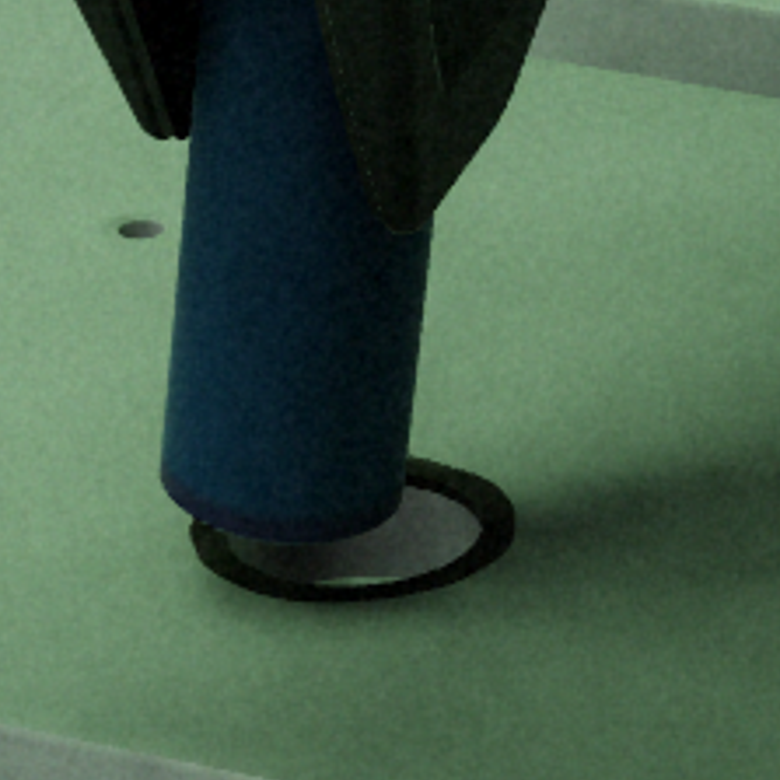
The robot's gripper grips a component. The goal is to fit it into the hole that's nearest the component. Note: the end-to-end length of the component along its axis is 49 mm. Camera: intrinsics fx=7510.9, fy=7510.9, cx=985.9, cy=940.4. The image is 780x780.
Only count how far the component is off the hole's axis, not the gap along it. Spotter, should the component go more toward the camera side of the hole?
No

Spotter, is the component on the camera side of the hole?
Yes

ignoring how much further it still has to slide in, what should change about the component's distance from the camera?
make it farther

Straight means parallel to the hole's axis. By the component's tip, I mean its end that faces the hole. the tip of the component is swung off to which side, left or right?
left

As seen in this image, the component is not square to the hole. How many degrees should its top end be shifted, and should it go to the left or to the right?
8 degrees, to the left

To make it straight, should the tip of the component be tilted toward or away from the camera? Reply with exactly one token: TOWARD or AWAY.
TOWARD

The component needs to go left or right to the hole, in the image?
Right

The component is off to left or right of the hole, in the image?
Left
